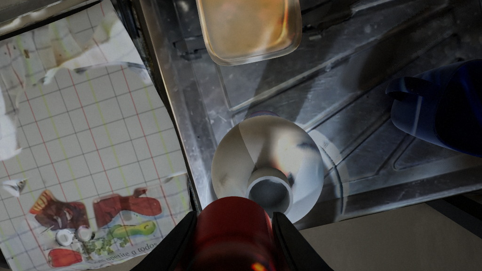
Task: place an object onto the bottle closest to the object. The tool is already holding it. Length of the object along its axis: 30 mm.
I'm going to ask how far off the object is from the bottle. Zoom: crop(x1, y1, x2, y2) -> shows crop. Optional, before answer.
crop(150, 71, 350, 271)
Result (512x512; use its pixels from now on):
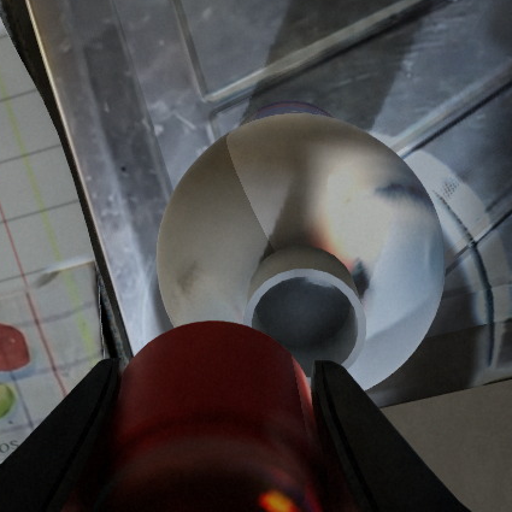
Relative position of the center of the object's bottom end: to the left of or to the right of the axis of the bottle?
left
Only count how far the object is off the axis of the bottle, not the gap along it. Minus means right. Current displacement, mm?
13.7 mm
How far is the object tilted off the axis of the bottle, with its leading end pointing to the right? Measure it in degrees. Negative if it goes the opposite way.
-5
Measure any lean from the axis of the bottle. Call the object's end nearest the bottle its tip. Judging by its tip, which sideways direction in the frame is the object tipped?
Left
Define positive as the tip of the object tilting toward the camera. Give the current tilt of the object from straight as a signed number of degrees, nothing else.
5
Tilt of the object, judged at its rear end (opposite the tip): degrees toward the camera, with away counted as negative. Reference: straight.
-5°
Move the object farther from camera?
No
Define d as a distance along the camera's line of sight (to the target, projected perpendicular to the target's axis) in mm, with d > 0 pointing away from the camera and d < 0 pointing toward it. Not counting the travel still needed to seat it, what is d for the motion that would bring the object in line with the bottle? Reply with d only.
-2.0
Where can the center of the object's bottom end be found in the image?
(213, 405)
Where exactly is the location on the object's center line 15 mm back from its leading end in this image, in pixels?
(211, 477)
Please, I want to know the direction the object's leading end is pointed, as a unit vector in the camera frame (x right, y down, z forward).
[-0.01, -0.22, 0.97]
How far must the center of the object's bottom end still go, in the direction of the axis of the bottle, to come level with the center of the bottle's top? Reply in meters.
0.0272 m
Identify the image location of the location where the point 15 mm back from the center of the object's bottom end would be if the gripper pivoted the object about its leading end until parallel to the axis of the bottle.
(201, 467)
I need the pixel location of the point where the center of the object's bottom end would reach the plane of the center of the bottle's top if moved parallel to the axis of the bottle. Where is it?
(229, 332)
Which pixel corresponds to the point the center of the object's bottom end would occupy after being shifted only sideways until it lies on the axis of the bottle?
(310, 401)
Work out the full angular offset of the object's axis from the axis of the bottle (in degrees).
7
